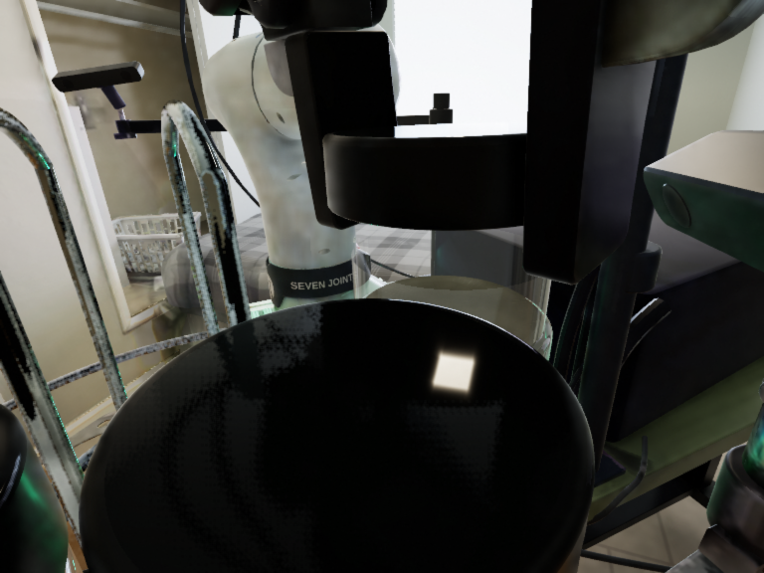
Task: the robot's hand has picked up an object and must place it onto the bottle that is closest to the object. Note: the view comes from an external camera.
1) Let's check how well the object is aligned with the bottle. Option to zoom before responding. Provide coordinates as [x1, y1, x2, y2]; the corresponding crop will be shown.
[220, 100, 630, 510]
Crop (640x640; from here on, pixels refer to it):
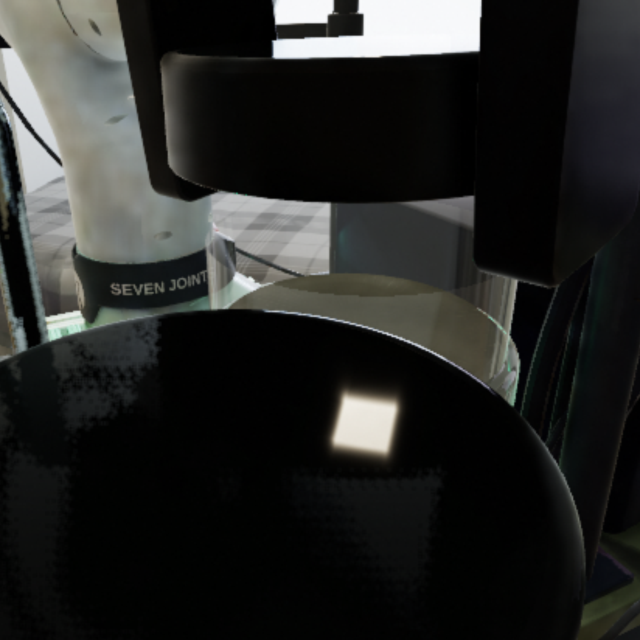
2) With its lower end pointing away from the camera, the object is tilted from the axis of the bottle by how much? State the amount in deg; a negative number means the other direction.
0
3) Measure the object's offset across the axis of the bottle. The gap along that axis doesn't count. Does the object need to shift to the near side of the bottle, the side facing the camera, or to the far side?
far
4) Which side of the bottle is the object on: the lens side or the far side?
the lens side
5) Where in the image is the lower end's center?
(356, 153)
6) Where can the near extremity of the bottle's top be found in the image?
(352, 395)
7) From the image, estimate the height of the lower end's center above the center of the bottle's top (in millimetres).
24 mm
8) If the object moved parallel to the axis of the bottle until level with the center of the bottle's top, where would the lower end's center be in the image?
(351, 330)
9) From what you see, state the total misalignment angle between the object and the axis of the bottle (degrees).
0°
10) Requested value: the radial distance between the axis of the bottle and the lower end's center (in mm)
3 mm
